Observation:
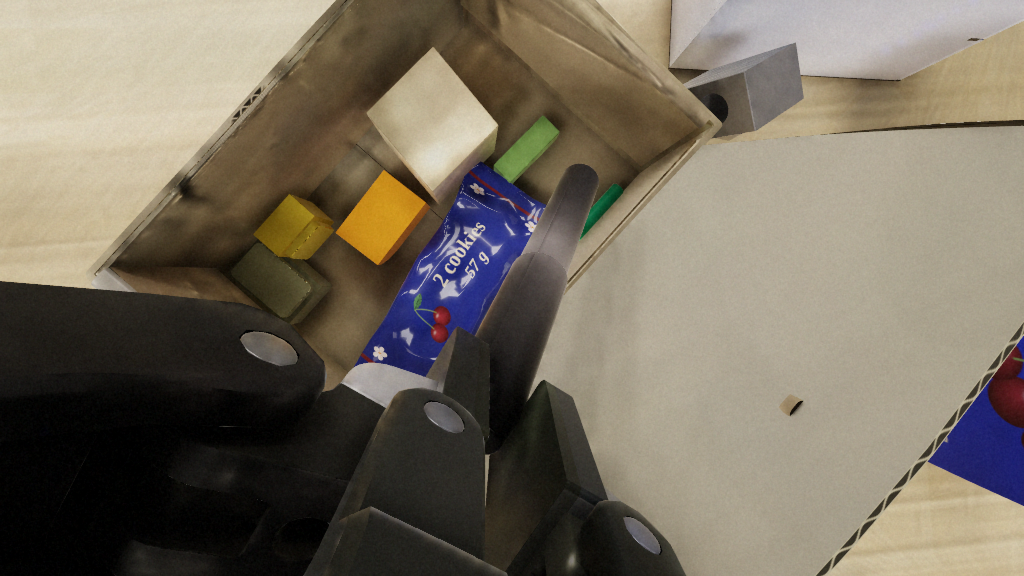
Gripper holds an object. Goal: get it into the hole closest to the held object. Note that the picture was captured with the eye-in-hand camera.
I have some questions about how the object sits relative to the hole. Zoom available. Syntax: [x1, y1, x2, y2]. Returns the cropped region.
[440, 0, 840, 400]
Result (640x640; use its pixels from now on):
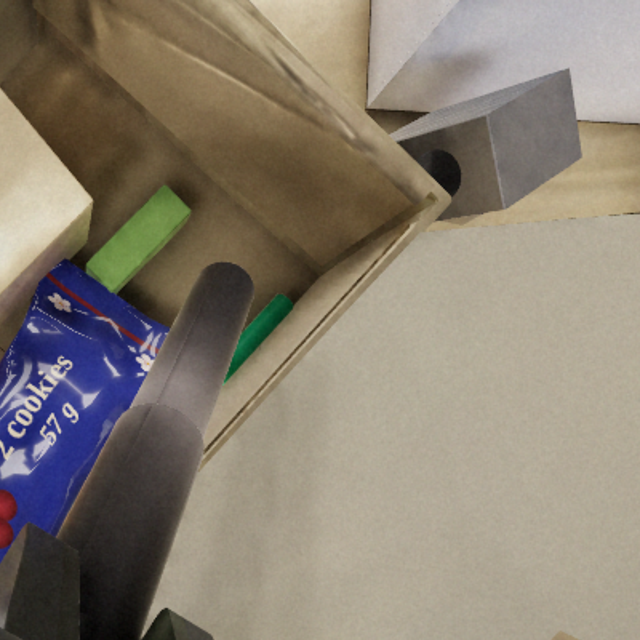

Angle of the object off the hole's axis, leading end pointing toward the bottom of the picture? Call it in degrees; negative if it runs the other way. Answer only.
-16

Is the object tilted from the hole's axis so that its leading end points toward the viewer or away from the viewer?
Away

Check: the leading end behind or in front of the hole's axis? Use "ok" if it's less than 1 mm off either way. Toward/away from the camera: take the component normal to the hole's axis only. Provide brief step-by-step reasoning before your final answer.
Leading end at (224, 289), hole at (436, 176)
Gap along the axis ≈ 100.2 mm
Pushed straight in, it lands at (454, 154)
Its miss has a component of 25.7 px toward the viewer
Scale that way ≈ 3.09 px/mm
Offset = 25.7 / 3.09 = 8.3 mm
=> In front
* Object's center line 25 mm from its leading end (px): (203, 338)
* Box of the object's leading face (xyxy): [194, 260, 255, 317]
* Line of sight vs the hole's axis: 35°
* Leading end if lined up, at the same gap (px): (212, 310)
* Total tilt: 33°
